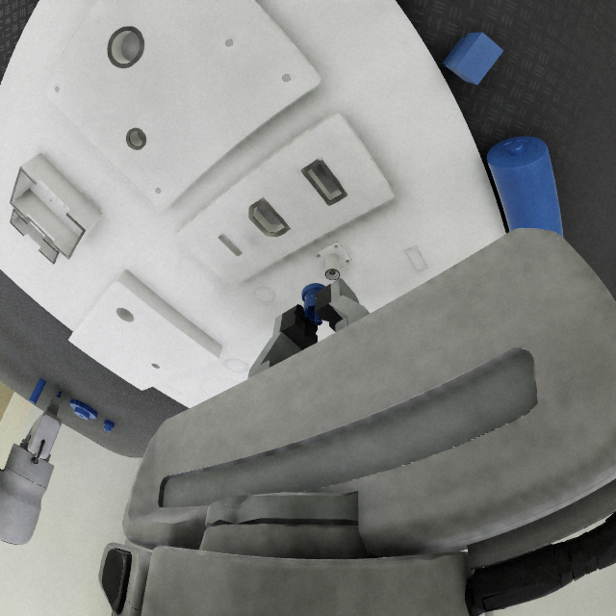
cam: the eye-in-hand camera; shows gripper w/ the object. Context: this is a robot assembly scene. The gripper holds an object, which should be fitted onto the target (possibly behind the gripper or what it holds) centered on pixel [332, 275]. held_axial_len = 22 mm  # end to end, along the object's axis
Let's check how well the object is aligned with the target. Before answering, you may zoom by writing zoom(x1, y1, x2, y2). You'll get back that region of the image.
zoom(280, 250, 380, 350)
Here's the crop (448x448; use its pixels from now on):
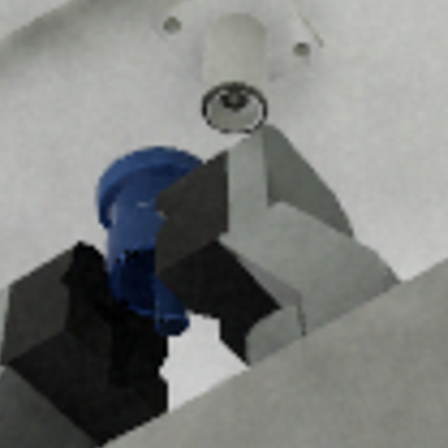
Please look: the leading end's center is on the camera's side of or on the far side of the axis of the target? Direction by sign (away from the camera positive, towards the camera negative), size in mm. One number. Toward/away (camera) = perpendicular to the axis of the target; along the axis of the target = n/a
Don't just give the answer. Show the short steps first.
Leading end at (155, 189), target at (234, 111)
Gap along the axis ≈ 10.7 mm
Pushed straight on, it lands at (160, 131)
Its miss has a component of 24.9 px away from the camera
Scale that way ≈ 6.06 px/mm
Offset = 24.9 / 6.06 = 4.1 mm
Final answer: 4.1
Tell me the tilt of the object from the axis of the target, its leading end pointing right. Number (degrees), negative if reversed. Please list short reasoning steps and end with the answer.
Leading end at (155, 189)
20 mm back along its center line: (171, 312)
If it were straight, that would be at (142, 313)
The difference has a component of 28.7 px right
At about 9.04 px/mm, that's 28.7 / 9.04 = 3.2 mm
Its rear end leans asin(3.2 / 20) = 9° that way, so its leading end points left
Final answer: -9
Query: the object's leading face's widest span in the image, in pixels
120 px
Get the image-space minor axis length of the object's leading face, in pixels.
87 px
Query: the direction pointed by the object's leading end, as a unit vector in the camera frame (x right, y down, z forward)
[-0.07, -0.72, 0.69]
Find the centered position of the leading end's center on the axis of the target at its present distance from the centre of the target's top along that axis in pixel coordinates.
(232, 169)
